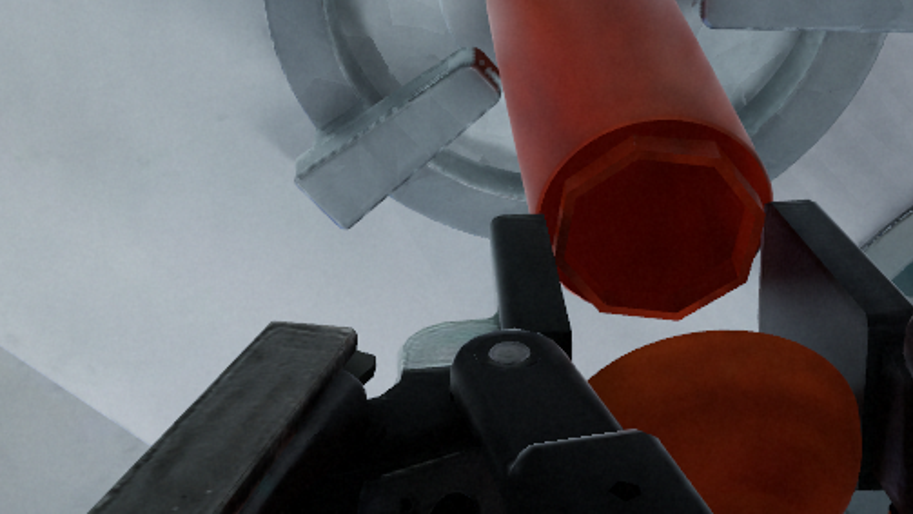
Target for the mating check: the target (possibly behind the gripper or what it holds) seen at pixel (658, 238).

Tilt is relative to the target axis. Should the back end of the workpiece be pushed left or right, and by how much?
Left, 2°

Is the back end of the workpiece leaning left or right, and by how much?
Right, 2°

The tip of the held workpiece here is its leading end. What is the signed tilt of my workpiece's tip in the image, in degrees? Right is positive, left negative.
-2°

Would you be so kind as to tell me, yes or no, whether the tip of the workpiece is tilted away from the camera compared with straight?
No

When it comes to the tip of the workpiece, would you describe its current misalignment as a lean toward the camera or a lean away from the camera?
Toward

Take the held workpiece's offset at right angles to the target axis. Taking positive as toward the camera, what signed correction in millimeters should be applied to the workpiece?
+4 mm

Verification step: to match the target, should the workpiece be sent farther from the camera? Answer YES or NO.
NO

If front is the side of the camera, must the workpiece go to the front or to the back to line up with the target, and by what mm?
To the front, 4 mm.
